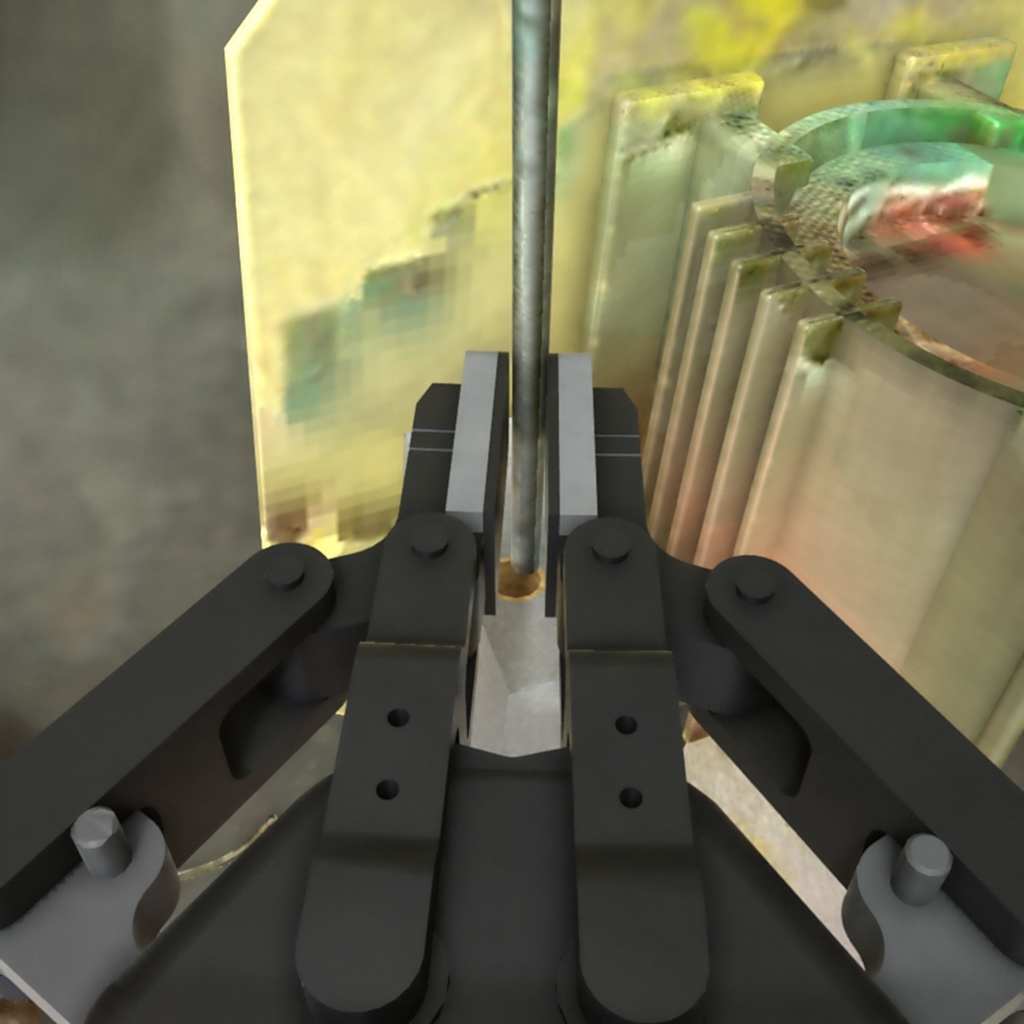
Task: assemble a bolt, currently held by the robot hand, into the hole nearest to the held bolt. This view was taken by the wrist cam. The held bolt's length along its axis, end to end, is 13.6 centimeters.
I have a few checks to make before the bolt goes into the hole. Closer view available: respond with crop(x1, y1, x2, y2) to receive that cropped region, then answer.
crop(430, 410, 660, 640)
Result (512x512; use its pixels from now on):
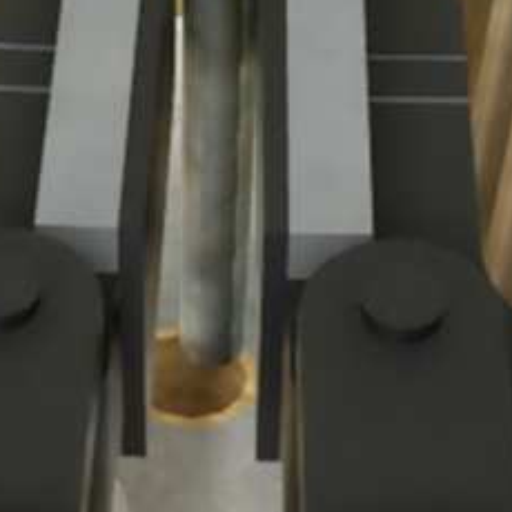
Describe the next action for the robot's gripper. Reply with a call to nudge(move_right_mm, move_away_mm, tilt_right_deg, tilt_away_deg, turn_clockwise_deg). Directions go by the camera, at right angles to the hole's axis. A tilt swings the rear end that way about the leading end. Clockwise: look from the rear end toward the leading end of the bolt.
nudge(-1.8, -1.8, 3, 14, 0)
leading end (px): (213, 339)
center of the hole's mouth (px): (188, 375)
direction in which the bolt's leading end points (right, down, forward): [0.00, 0.57, 0.82]
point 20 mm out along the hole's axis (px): (206, 207)
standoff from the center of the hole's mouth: 3.0 mm
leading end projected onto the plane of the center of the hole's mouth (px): (210, 364)
